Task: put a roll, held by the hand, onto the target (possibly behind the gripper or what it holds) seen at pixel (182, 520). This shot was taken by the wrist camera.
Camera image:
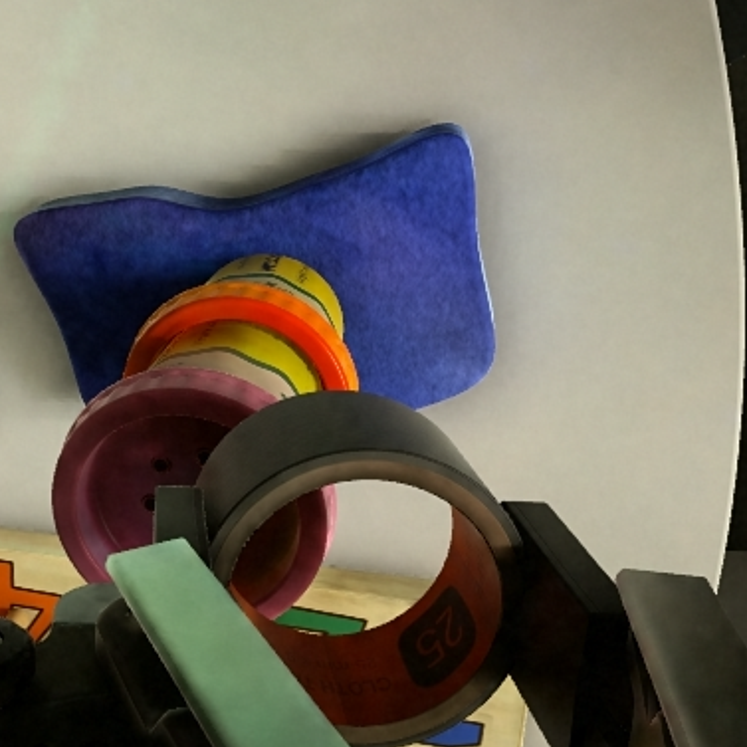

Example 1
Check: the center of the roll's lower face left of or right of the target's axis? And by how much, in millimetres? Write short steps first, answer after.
Leading end at (333,528), target at (182,520)
Gap along the axis ≈ 10.4 mm
Pushed straight on, it lands at (340,496)
Its miss has a component of 141.6 px right
Scale that way ≈ 5.91 px/mm
Offset = 141.6 / 5.91 = 24.0 mm
Answer: right, 24.0 mm
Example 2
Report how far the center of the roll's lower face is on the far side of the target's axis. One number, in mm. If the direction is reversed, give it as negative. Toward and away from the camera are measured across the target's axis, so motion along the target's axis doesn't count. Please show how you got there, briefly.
Leading end at (333,528), target at (182,520)
Gap along the axis ≈ 10.4 mm
Pushed straight on, it lands at (340,496)
Its miss has a component of 74.6 px closer to the camera
Scale that way ≈ 5.06 px/mm
Offset = 74.6 / 5.06 = 14.7 mm
Answer: -14.7
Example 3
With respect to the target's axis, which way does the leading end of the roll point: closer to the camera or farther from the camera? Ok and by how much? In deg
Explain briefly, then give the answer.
Leading end at (333,528)
20 mm back along its center line: (356,586)
If it were straight, that would be at (318,598)
The difference has a component of 20.5 px closer to the camera
At about 5.96 px/mm, that's 20.5 / 5.96 = 3.4 mm
Its rear end leans asin(3.4 / 20) = 10° that way, so its leading end points farther from the camera
Answer: farther, 10°
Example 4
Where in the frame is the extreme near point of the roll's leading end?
(377,390)
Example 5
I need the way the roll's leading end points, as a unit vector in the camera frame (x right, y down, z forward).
[0.00, -0.28, 0.96]
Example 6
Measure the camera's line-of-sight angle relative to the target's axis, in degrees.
33°
